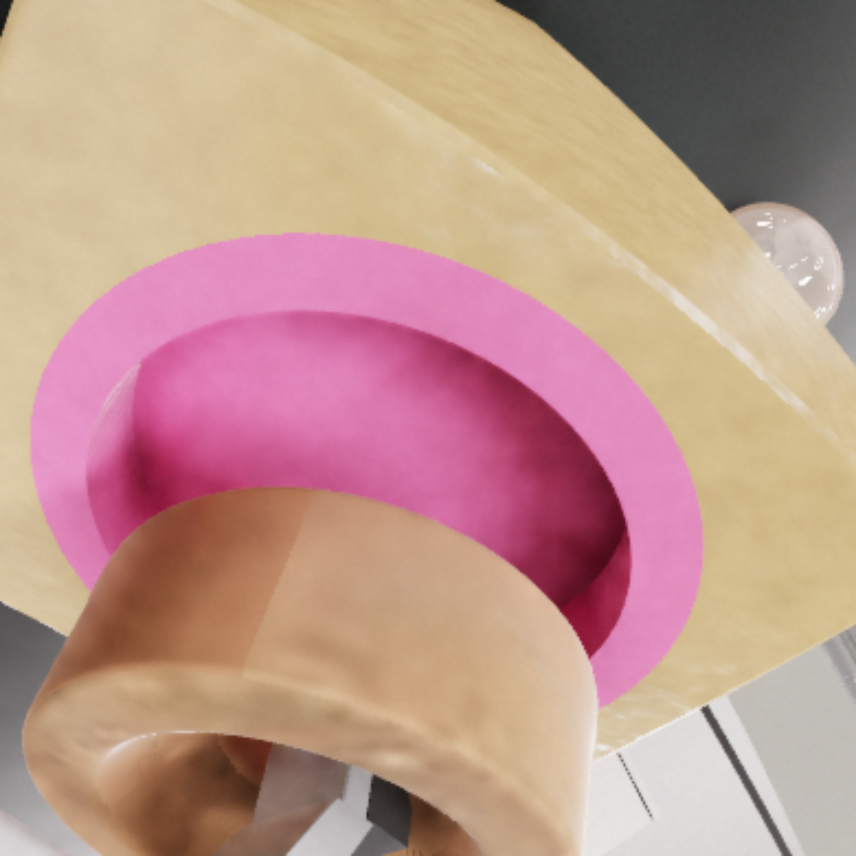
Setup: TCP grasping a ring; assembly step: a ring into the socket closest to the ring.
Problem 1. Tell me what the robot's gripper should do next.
Swing the ring's back end 3 deg away from the camera, pivoting on its leading end. Shift the ring 4.9 mm left and 13.8 mm towards the camera. Then slide it straight in.
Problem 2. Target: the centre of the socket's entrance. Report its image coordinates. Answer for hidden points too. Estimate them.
[344, 559]
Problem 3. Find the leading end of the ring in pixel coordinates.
[338, 684]
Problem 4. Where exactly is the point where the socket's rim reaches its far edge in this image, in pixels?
[304, 698]
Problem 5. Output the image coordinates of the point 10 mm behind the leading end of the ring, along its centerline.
[322, 737]
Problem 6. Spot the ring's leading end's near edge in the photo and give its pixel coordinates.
[401, 501]
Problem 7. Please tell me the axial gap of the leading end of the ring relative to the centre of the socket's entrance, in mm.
12.9 mm
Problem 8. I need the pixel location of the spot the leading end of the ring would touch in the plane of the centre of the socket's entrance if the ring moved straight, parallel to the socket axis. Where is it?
[357, 621]
